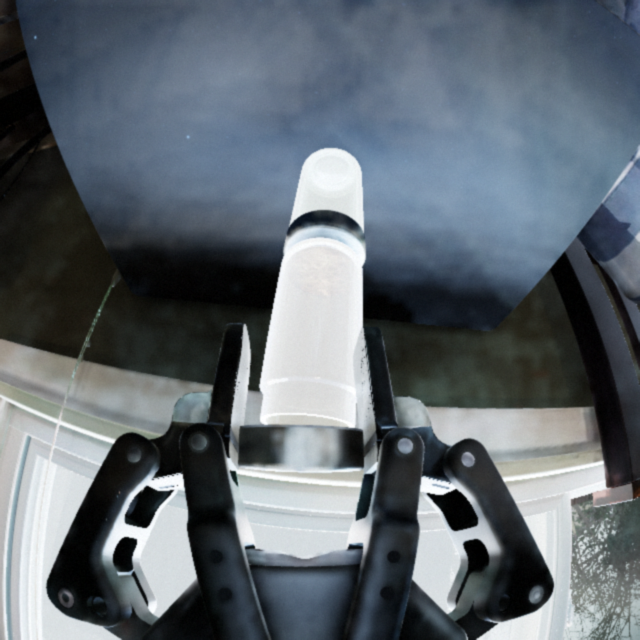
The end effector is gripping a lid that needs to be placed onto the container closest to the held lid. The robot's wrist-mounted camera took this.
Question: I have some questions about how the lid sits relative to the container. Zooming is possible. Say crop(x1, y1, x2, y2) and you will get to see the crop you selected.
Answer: crop(150, 250, 420, 520)
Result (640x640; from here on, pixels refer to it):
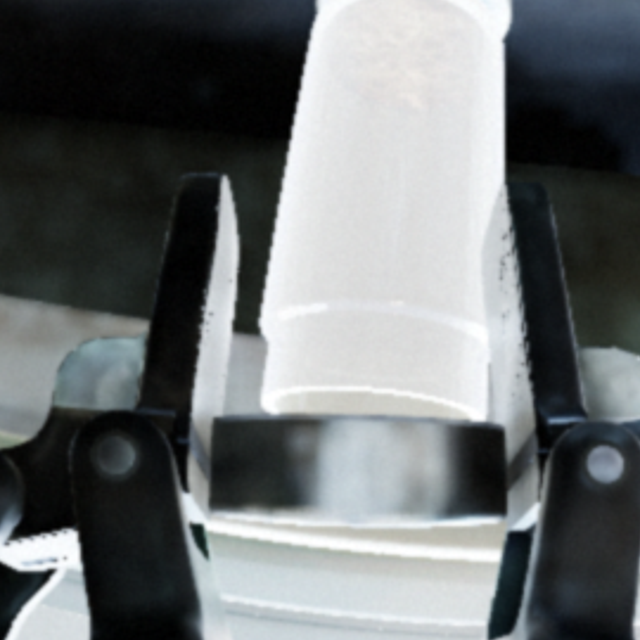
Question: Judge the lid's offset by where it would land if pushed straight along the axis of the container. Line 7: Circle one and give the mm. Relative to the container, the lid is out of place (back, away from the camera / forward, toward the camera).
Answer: Forward, toward the camera, 16.7 mm
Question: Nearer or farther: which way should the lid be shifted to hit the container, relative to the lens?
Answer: Farther
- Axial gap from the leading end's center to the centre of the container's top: 6.1 mm
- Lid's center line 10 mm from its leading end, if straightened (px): (350, 496)
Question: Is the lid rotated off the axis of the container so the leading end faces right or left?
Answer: Left
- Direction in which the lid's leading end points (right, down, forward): [0.01, -0.90, 0.43]
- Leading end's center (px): (356, 430)
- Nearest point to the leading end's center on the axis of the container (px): (369, 452)
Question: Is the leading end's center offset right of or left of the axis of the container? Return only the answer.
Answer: Left
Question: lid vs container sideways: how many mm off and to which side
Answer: 2.3 mm, left
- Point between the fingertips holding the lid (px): (362, 209)
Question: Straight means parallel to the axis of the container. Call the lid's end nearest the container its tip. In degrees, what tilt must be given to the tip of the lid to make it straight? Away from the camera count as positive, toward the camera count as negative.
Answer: +7°
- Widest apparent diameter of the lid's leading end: 301 px
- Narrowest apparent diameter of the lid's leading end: 27 px
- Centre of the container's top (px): (372, 417)
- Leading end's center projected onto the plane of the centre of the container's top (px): (360, 390)
